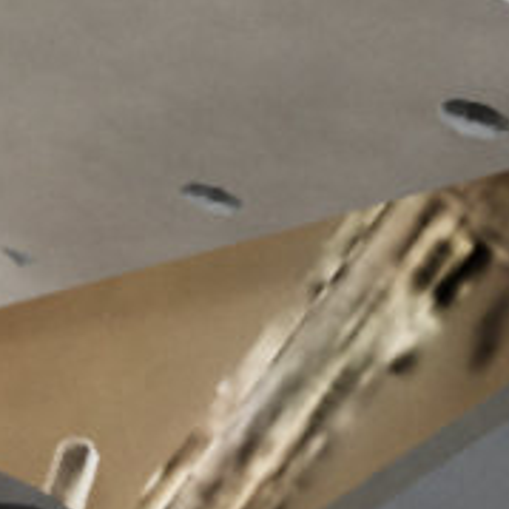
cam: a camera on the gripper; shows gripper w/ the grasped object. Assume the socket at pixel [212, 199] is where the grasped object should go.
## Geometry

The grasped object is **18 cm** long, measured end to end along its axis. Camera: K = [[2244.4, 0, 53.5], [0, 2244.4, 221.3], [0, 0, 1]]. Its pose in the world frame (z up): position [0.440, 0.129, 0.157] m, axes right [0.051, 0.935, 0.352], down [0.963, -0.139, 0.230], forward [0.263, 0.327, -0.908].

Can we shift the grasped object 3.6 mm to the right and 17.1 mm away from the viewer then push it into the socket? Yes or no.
No. That move goes the wrong way. Swing the grasped object's rear end 6° away from the viewer, pivoting on its leading end. Move the grasped object 3.6 mm to the right and 17.1 mm toward the viewer. Then guide it straight in.
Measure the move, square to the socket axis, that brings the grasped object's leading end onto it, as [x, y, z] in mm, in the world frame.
[-8.6, -0.4, 15.2]
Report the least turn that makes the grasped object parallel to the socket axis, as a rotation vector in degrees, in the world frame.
[3, 5, 1]
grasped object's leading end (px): (81,441)
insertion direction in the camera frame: [0.32, -0.88, 0.35]
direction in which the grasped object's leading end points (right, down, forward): [0.29, -0.85, 0.44]
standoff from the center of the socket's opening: 17.4 mm
